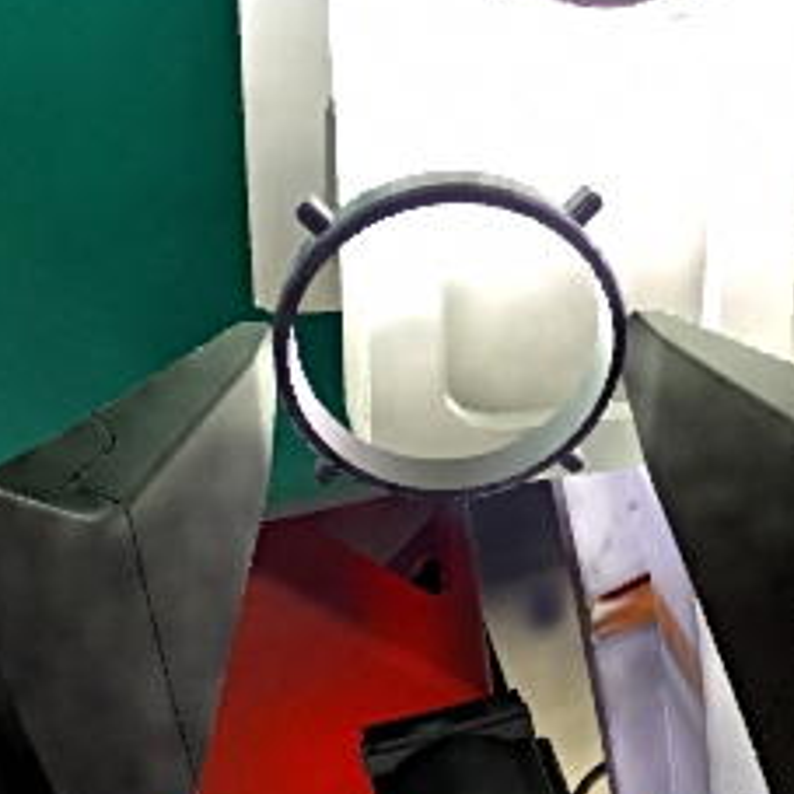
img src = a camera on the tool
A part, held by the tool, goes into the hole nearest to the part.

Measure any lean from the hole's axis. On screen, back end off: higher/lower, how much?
Lower, 7°
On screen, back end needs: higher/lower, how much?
Higher, 7°
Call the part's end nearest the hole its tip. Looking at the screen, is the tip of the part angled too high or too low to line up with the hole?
Too high
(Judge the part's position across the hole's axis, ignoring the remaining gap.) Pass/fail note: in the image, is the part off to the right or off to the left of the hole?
Off to the left
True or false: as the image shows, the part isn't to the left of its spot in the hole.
False
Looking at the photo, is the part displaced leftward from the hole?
Yes
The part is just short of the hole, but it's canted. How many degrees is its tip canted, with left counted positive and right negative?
-6°
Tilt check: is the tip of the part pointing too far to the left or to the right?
right
